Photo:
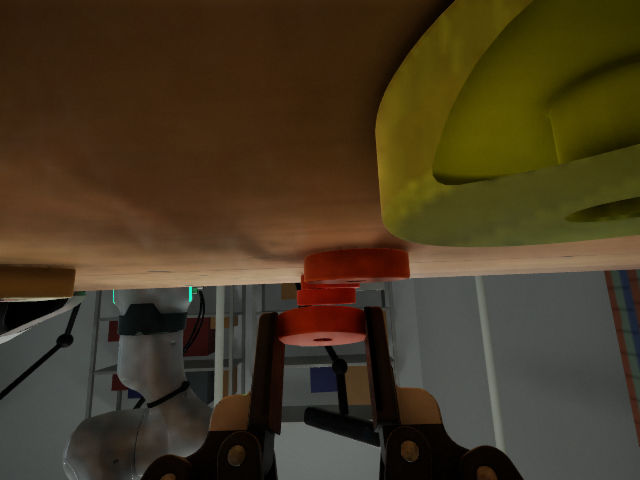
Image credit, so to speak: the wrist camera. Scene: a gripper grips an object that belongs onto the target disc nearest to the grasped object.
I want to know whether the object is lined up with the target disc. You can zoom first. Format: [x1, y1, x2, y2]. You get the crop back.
[250, 120, 510, 380]
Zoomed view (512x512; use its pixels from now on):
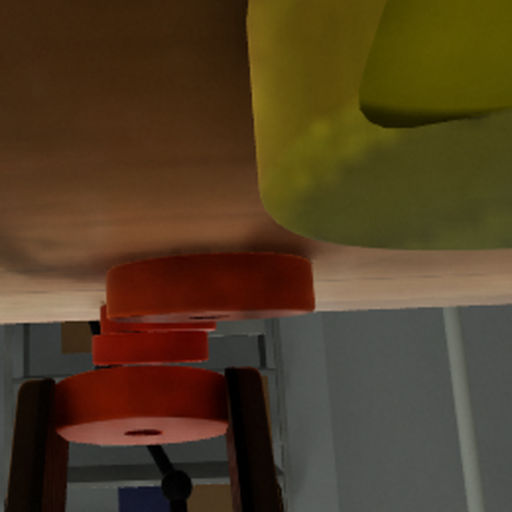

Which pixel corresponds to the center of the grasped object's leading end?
[142, 386]

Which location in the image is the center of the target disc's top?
[209, 317]

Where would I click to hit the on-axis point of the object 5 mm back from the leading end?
[143, 411]

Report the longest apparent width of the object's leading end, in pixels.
179 px

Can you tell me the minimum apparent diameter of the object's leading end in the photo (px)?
39 px

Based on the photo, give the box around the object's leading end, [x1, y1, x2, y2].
[52, 363, 231, 403]

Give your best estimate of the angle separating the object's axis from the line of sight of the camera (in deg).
78°

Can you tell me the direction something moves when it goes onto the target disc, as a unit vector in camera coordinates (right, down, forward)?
[-0.04, -0.98, 0.18]

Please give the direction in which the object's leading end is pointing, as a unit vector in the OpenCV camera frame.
[-0.03, -0.90, 0.44]

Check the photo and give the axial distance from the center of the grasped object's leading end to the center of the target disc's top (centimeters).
1.3 cm

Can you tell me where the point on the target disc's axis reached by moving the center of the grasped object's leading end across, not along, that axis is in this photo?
[213, 388]

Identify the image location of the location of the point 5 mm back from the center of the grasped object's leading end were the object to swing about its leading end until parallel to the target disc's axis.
[143, 411]

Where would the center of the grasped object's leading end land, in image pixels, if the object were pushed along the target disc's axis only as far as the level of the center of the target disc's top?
[140, 323]

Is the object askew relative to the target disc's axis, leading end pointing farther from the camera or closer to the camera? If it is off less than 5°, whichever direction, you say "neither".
farther

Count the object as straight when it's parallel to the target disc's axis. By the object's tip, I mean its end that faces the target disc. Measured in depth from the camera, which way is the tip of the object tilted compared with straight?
Away from the camera

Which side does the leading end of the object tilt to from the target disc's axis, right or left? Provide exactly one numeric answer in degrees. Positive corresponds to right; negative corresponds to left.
-1

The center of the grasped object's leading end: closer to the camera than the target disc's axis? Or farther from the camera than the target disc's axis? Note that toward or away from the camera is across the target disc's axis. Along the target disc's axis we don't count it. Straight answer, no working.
farther

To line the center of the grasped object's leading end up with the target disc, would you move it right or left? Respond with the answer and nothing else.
right

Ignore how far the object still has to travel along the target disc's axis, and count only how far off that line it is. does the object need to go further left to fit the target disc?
no
